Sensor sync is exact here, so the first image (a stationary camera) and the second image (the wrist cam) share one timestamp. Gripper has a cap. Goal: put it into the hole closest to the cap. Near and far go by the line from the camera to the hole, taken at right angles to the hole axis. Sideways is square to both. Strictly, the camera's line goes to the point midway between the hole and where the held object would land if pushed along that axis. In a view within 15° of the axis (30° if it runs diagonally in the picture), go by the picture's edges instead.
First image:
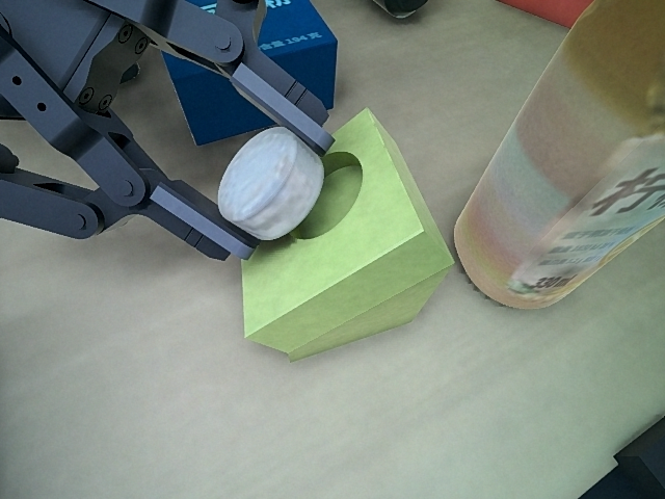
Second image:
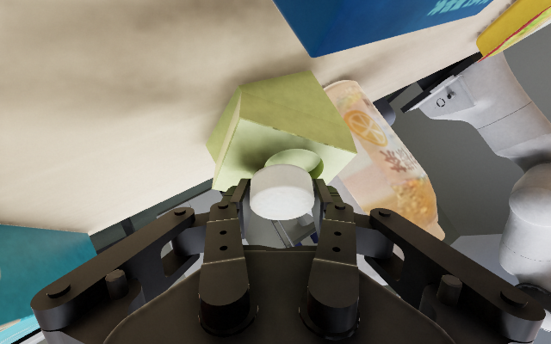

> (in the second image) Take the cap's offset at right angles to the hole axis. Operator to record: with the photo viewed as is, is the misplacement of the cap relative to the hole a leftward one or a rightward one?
Leftward
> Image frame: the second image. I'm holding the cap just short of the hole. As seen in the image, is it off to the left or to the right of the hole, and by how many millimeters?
To the left, 8.9 mm
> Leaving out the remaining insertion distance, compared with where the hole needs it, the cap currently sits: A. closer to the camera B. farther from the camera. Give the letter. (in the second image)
A
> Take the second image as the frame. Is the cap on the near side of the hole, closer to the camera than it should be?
Yes
